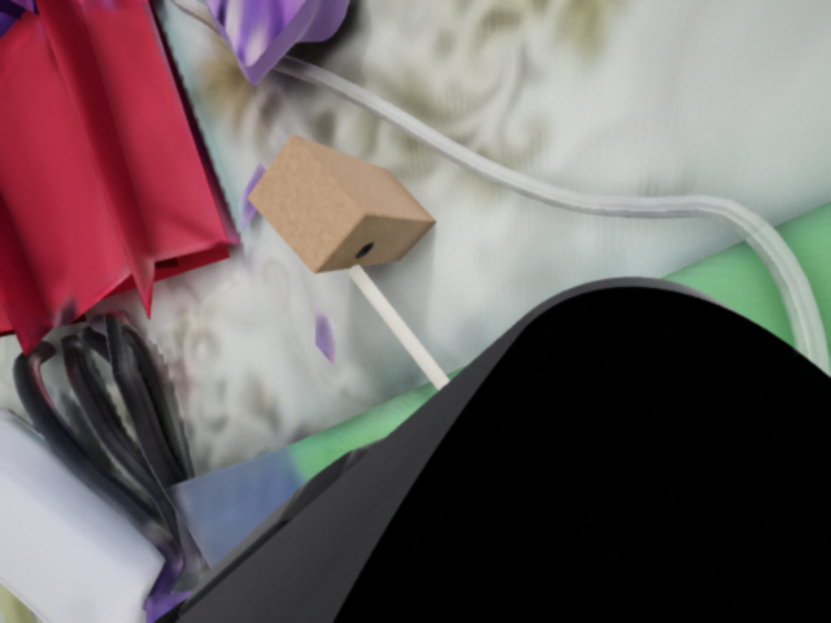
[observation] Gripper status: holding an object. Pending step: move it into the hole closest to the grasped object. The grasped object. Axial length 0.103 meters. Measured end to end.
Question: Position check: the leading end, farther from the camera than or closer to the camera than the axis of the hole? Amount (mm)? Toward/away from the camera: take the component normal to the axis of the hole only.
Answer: 0.2 mm farther
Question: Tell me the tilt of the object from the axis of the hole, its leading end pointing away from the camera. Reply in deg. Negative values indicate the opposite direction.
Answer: +9
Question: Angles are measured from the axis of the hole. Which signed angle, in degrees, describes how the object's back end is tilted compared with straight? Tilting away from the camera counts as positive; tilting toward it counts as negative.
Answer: -9°
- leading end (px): (353, 269)
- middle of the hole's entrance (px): (364, 250)
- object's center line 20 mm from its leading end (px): (396, 324)
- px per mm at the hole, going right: 3.6
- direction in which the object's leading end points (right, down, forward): [-0.60, -0.76, 0.25]
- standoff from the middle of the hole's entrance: 1.7 mm
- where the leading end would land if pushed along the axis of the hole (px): (349, 264)
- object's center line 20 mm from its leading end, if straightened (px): (401, 322)
